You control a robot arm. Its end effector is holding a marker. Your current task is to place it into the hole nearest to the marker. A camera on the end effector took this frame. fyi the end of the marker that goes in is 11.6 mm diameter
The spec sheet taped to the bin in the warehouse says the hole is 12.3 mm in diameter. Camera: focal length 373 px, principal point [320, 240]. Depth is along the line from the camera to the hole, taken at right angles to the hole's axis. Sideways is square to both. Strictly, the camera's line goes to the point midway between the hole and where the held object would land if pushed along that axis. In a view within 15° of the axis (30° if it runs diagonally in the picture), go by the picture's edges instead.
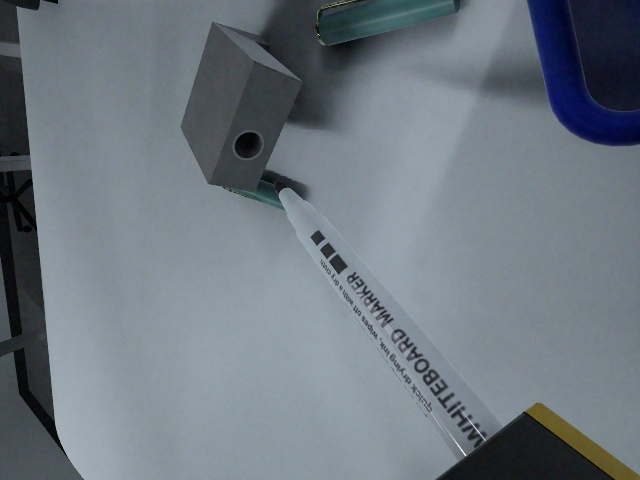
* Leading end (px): [276, 181]
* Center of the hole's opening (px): [248, 145]
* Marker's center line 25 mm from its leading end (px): [305, 219]
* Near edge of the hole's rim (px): [241, 135]
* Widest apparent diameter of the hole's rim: 28 px
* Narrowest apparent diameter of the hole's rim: 25 px
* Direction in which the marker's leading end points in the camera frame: [-0.48, -0.61, 0.63]
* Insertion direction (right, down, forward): [-0.45, -0.62, 0.64]
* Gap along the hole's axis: 28.6 mm
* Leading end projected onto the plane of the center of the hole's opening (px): [251, 147]
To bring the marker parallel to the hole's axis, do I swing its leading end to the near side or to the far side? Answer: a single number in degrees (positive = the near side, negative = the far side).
-1
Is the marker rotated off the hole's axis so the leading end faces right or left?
Left
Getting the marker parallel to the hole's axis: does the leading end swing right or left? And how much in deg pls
2° right
